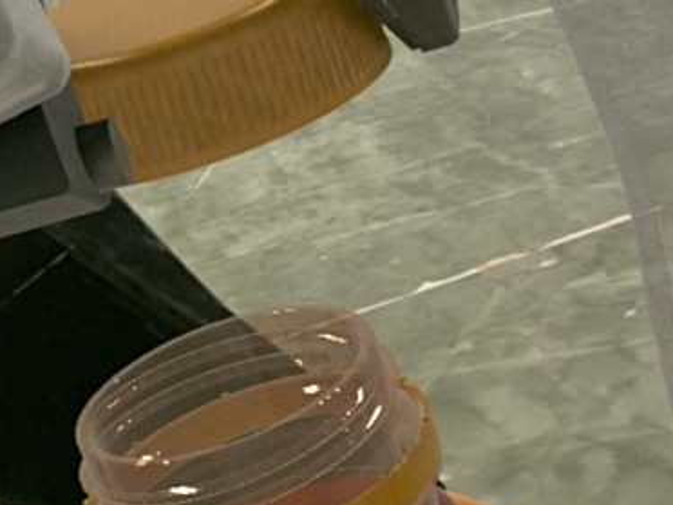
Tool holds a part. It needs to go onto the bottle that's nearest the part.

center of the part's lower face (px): (207, 112)
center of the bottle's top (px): (223, 381)
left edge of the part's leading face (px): (25, 177)
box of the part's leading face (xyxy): [26, 36, 393, 193]
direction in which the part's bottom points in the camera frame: [0.32, 0.88, 0.35]
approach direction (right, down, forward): [0.34, 0.84, 0.42]
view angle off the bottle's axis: 67 deg
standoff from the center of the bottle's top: 29.7 mm
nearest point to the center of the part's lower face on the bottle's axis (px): (128, 137)
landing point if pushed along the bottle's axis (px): (299, 358)
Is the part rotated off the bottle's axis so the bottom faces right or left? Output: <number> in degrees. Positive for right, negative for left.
-2
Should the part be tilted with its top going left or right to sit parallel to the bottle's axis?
left
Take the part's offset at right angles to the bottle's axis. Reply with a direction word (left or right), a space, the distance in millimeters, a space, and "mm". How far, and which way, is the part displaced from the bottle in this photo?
right 8.6 mm
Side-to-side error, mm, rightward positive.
8.6 mm
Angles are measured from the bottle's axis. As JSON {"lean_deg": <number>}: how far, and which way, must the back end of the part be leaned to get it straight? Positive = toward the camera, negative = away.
{"lean_deg": 4}
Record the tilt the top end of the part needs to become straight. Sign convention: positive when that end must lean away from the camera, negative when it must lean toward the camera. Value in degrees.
-4°
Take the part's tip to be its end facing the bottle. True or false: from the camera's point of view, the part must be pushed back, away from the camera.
True
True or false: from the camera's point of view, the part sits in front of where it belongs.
True
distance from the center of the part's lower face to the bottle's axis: 8.8 mm
